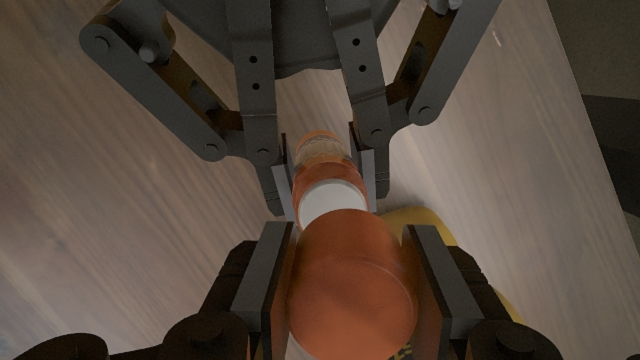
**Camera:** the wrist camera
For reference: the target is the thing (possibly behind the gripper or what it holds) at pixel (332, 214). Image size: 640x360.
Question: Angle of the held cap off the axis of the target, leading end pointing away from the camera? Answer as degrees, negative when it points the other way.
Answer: -1
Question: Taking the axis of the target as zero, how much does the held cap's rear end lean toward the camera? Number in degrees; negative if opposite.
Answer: -1
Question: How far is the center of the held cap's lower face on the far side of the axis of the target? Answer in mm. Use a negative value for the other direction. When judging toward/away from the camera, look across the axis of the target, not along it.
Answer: +1.8
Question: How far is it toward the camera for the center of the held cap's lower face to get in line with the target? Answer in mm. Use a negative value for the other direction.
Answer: +1.8
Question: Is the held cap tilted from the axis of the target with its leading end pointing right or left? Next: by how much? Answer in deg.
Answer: Right, 4°
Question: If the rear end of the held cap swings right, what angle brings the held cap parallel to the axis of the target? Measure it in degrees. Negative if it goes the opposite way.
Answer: +4
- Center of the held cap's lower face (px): (347, 257)
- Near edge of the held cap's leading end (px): (338, 208)
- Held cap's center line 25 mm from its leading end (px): (351, 317)
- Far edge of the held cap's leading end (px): (357, 303)
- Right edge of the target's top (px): (367, 207)
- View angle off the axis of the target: 20°
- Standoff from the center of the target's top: 28.8 mm
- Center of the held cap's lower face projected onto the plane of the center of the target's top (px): (339, 218)
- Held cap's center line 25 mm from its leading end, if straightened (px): (360, 313)
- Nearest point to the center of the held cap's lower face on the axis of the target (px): (339, 252)
